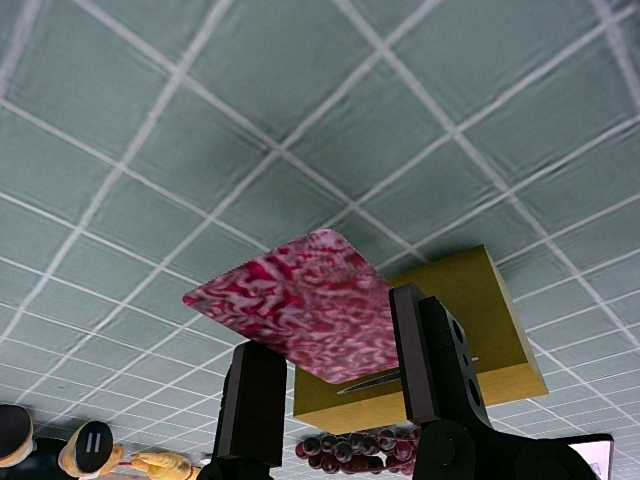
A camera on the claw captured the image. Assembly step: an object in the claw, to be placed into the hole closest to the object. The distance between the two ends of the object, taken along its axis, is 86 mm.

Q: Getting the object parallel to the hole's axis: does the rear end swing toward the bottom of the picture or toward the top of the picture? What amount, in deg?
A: up, 0.5 degrees
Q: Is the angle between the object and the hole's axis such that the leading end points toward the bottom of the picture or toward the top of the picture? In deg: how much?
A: up, 0.5 degrees
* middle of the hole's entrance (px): (401, 374)
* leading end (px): (390, 369)
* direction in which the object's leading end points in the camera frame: [0.58, 0.54, 0.61]
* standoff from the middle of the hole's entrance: 9.1 mm
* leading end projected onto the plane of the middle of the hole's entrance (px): (400, 376)
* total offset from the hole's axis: 0.7 mm
